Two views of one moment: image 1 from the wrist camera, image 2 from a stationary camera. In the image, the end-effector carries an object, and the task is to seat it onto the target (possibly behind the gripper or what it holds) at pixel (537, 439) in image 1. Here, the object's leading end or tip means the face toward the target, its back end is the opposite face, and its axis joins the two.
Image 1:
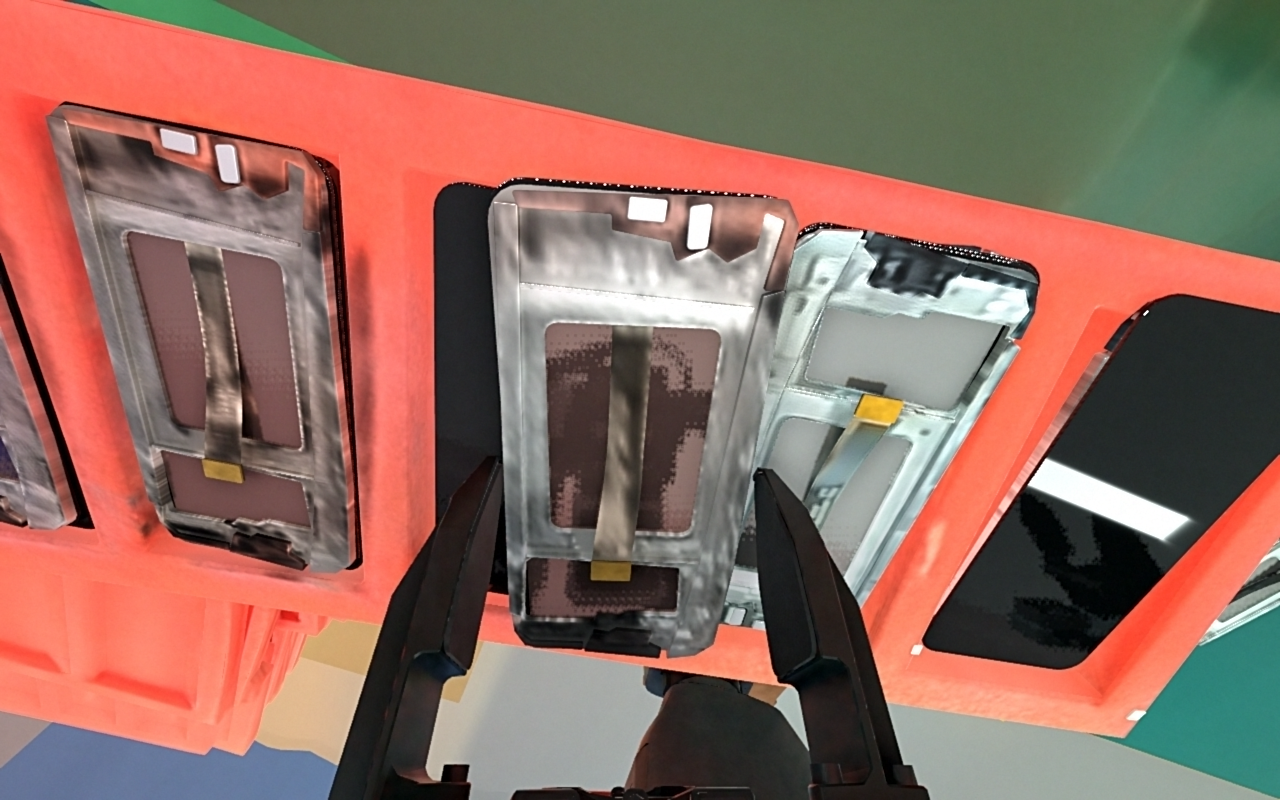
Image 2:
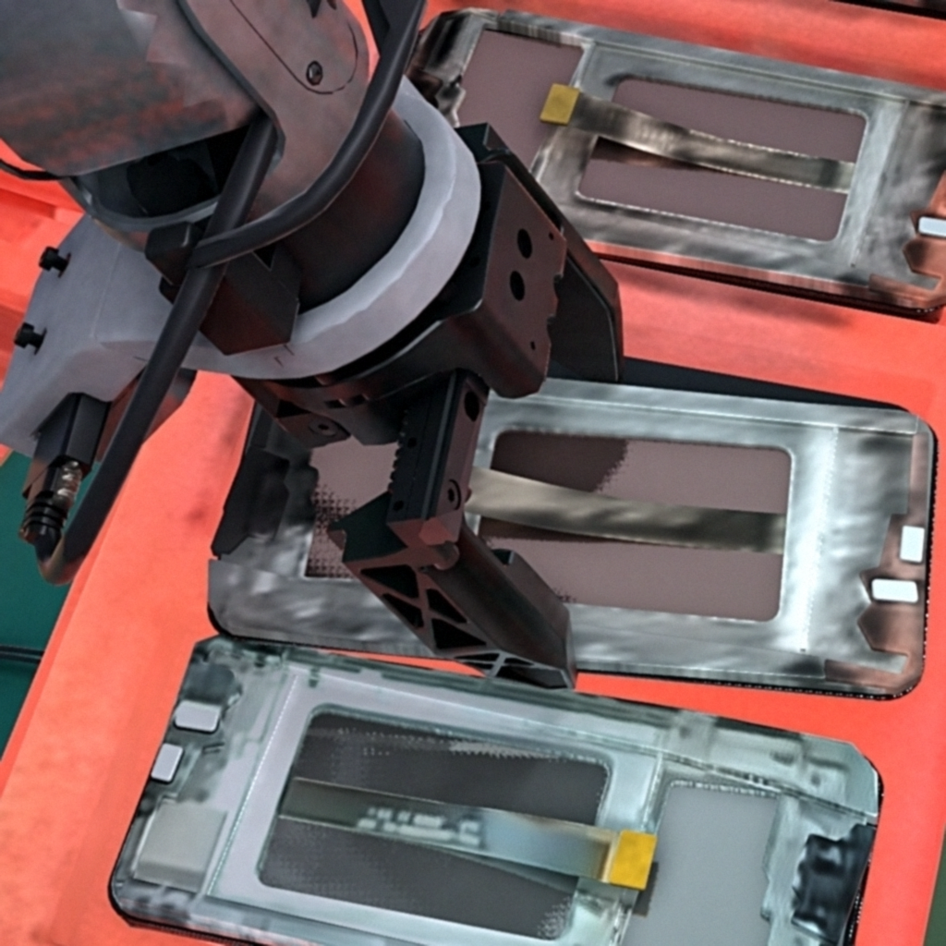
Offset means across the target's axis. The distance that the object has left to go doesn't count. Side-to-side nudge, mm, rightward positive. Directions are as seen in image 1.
-31.1 mm
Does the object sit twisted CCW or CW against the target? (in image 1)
It sits twisted 6° CCW.
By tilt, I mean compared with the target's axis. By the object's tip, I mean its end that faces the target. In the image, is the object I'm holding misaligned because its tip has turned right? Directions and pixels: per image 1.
No
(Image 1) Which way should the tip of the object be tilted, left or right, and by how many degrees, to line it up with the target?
Right, 5 degrees
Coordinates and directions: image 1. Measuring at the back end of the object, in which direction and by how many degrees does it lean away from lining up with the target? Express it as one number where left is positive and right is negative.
-5°
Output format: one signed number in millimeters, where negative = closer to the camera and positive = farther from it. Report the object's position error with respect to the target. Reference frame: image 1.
-13.2
